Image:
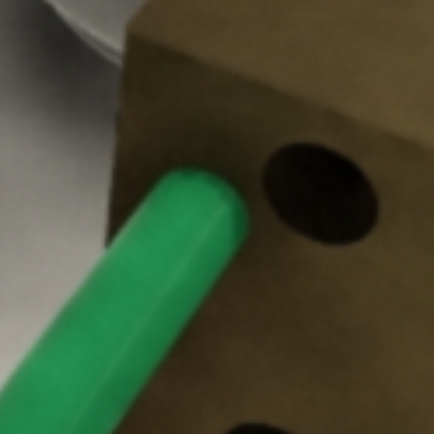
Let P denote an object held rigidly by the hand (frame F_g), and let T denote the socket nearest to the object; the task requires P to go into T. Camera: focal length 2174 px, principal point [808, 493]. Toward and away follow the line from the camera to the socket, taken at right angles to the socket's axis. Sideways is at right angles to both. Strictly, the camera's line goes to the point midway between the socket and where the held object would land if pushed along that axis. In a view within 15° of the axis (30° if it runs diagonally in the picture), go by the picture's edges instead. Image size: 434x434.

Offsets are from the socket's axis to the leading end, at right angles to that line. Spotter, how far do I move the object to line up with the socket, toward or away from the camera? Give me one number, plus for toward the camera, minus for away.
+6 mm
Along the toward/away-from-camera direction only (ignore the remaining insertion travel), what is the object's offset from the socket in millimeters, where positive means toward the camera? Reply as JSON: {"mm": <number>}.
{"mm": -6}
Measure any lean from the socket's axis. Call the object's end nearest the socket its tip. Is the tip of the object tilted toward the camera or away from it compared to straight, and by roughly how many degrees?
Away from the camera, 5.8°
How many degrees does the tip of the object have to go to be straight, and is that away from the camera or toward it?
5.8°, toward the camera
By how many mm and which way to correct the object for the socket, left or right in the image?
7 mm right
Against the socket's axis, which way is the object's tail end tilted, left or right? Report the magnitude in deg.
0.7° right
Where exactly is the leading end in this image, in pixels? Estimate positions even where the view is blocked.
[200, 212]
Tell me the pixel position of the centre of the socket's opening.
[320, 195]
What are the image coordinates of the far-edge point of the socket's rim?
[293, 231]
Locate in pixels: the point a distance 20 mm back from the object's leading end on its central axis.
[104, 347]
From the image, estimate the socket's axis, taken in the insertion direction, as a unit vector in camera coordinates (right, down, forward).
[0.20, -0.65, 0.73]
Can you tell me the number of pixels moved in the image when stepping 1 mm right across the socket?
12.7
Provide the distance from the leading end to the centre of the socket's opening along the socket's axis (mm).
3
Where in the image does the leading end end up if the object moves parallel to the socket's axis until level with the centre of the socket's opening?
[217, 189]
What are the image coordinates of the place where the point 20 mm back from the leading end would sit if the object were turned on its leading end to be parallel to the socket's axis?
[90, 362]
